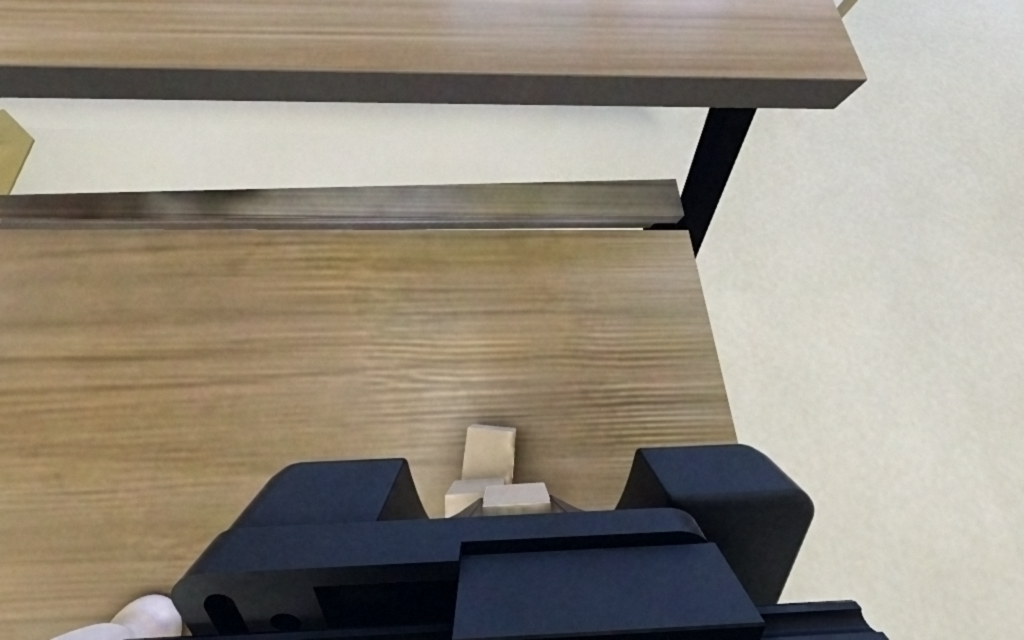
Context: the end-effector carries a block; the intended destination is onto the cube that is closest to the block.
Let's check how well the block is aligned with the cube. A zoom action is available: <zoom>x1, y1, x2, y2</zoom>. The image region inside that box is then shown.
<zoom>380, 380, 640, 640</zoom>
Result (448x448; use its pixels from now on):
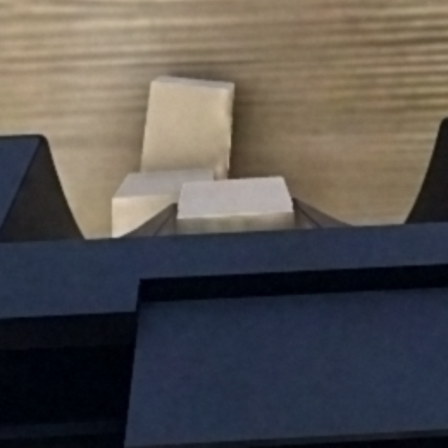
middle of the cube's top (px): [163, 252]
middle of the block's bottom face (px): [235, 235]
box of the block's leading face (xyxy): [182, 176, 290, 297]
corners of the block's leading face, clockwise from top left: [182, 181], [283, 176], [290, 292], [184, 297]
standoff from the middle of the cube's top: 2 mm
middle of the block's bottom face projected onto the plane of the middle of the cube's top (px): [235, 233]
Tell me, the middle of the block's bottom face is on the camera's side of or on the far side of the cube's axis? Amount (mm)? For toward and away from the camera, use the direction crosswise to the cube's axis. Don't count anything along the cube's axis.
camera's side, 6 mm
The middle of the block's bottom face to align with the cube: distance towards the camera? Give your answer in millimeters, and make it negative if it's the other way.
-6
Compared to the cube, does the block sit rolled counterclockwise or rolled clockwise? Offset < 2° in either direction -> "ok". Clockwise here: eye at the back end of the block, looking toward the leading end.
ok
